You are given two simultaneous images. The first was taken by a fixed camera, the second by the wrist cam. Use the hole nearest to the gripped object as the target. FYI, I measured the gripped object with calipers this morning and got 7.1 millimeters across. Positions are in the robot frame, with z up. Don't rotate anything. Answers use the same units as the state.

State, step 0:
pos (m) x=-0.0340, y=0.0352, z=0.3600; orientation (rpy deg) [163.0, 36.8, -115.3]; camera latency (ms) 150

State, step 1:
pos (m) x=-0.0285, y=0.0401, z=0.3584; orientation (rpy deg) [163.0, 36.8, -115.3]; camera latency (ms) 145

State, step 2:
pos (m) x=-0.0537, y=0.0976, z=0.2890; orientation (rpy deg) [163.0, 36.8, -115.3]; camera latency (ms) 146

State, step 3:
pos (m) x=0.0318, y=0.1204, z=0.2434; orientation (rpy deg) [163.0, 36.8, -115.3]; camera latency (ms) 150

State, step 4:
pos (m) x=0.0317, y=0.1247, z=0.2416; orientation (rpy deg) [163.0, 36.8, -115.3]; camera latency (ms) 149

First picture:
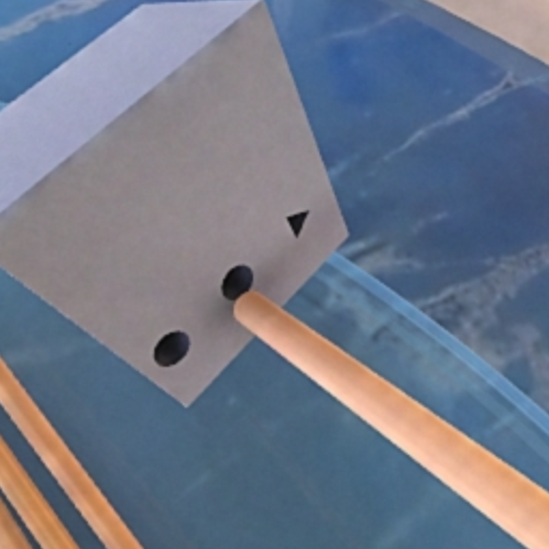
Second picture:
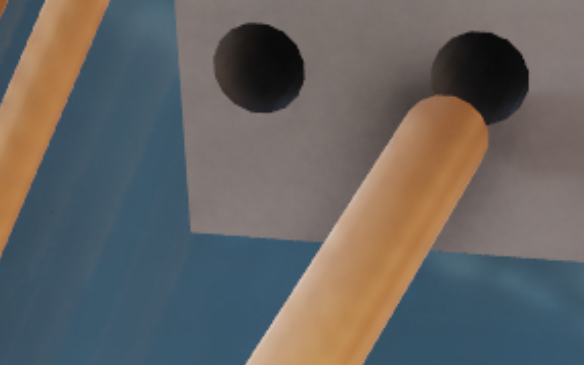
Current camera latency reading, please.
149 ms
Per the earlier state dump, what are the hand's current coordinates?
x=0.0317, y=0.1247, z=0.2416
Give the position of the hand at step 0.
x=-0.0340, y=0.0352, z=0.3600
